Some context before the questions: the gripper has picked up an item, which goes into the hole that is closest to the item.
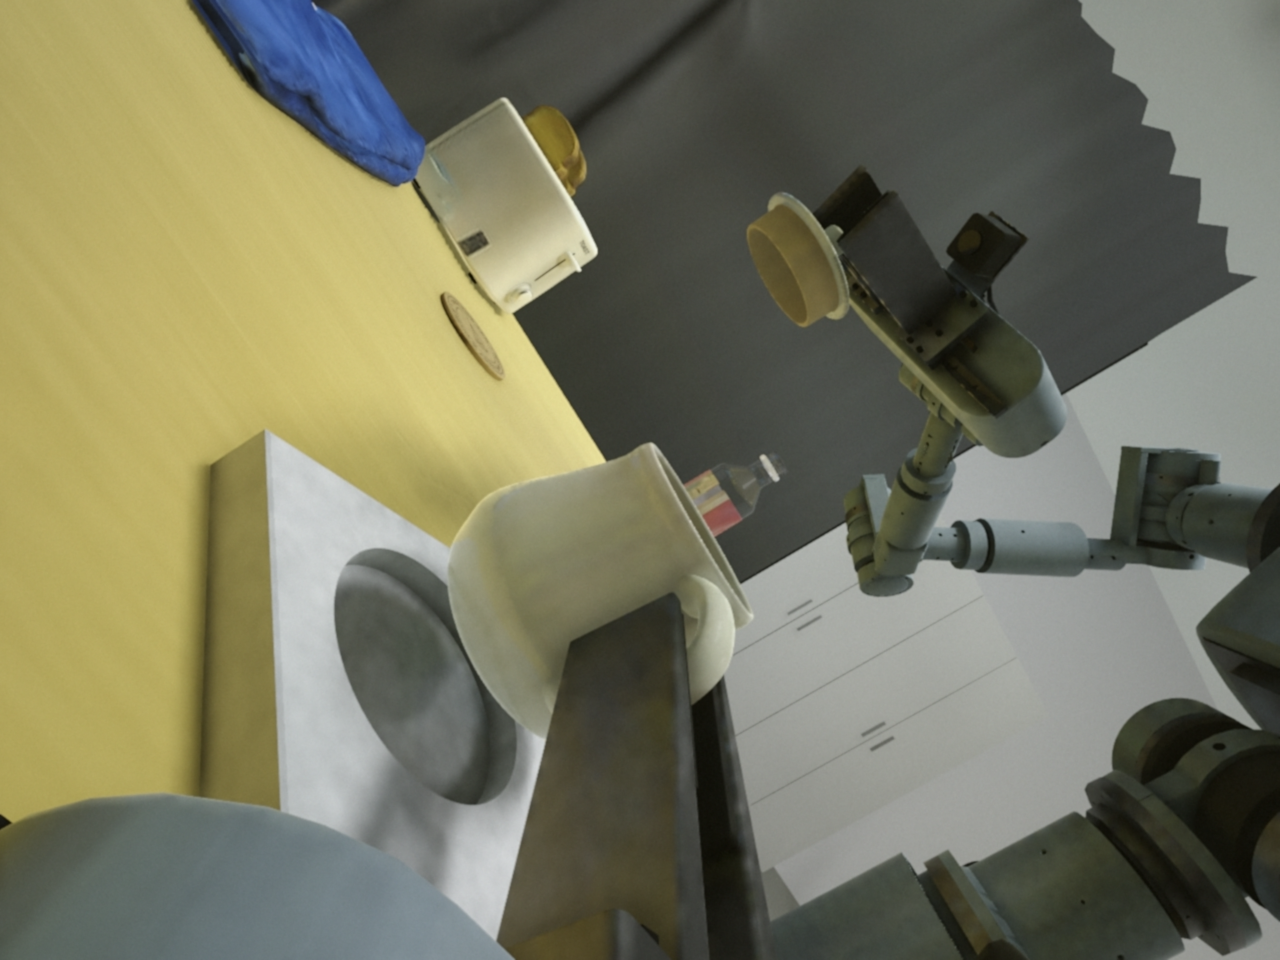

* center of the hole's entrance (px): (437, 666)
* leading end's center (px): (510, 638)
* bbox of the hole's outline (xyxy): [334, 547, 516, 804]
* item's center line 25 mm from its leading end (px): (576, 600)
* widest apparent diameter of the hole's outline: 281 px
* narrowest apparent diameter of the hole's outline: 143 px
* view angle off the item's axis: 67°
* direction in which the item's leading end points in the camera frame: [-0.86, 0.51, 0.11]
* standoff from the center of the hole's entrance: 19.5 mm
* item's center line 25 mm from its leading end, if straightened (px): (576, 599)
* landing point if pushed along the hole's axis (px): (459, 669)

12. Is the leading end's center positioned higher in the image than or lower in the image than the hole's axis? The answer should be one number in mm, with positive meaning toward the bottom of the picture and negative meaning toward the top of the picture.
+4.4

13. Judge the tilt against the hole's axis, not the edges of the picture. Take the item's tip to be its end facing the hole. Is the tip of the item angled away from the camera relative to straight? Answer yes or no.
yes

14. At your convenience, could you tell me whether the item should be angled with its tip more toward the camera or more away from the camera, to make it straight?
Toward

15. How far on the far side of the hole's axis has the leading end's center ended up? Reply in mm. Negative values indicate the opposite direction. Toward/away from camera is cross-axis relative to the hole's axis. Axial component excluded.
+12.1

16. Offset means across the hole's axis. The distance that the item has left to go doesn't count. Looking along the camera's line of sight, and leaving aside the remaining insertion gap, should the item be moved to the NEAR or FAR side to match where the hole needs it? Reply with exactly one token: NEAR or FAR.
NEAR
